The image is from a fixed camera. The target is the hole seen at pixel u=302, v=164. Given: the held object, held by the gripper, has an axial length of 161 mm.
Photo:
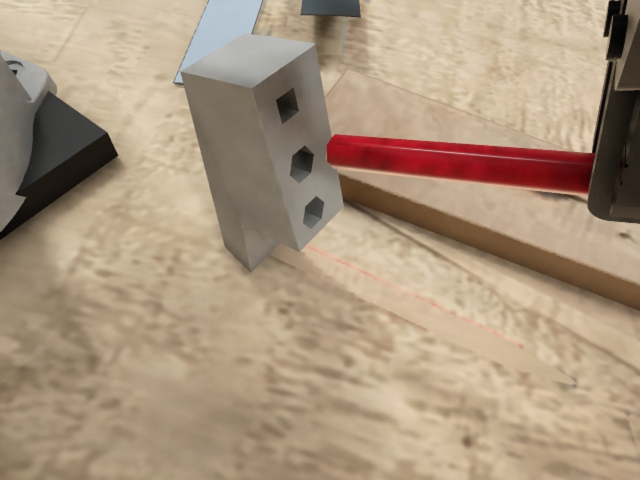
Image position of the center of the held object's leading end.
(331, 151)

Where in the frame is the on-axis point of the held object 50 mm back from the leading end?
(518, 169)

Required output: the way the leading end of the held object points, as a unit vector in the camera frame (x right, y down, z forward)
[-0.89, -0.17, 0.42]

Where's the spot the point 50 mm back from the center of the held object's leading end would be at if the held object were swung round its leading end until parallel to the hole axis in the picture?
(503, 203)

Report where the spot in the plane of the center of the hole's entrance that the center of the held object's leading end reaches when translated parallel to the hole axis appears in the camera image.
(299, 142)

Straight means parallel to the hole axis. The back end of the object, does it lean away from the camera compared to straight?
Yes

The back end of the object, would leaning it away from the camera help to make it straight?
No

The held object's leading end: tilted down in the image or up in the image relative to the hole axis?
Down

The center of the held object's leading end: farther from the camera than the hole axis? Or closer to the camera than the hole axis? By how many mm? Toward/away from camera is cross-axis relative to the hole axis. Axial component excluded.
Closer, 4.4 mm

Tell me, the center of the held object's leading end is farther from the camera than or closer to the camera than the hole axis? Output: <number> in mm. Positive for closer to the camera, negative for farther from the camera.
+4.4
